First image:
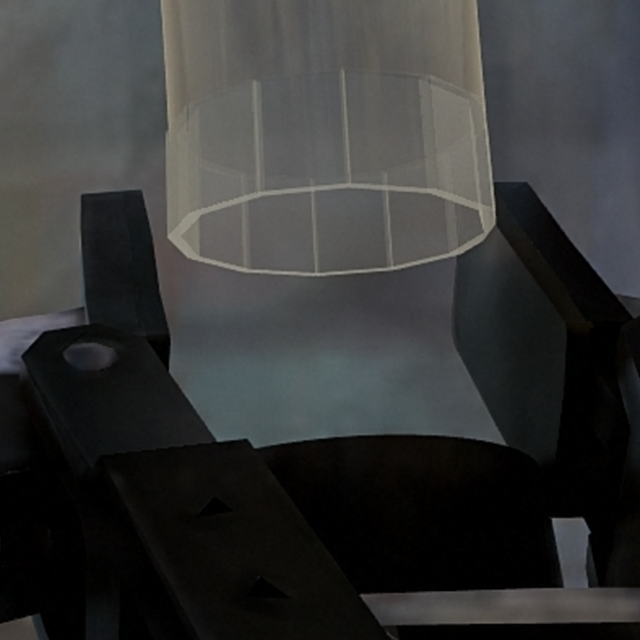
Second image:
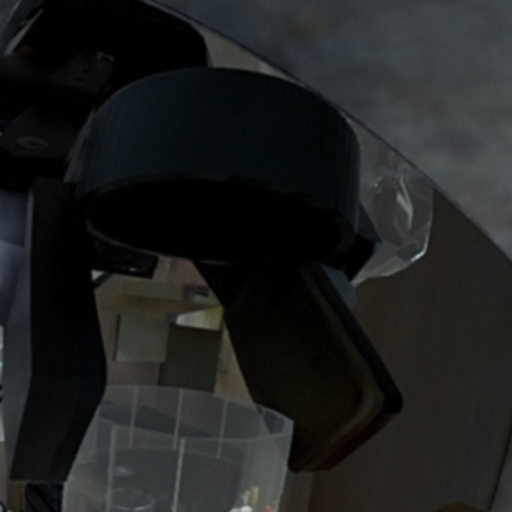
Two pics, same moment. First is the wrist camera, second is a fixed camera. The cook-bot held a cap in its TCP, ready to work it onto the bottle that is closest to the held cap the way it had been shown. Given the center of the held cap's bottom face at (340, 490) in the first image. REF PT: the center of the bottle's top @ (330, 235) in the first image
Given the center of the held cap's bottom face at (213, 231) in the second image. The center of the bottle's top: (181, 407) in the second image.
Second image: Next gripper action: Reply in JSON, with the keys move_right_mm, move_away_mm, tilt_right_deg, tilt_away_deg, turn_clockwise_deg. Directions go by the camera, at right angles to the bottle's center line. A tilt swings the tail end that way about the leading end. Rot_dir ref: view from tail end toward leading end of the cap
{"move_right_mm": -1.0, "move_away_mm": 2.1, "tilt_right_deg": 2, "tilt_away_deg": -8, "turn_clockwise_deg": 0}
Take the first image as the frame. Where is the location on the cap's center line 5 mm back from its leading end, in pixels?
(345, 539)
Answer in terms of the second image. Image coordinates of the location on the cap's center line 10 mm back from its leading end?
(219, 170)
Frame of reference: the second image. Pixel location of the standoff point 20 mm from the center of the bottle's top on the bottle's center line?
(199, 277)
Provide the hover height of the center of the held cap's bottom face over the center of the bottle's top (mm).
27
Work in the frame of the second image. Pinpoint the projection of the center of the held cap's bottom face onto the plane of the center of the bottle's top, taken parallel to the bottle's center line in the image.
(188, 410)
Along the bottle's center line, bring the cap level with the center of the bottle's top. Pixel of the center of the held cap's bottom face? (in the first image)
(326, 240)
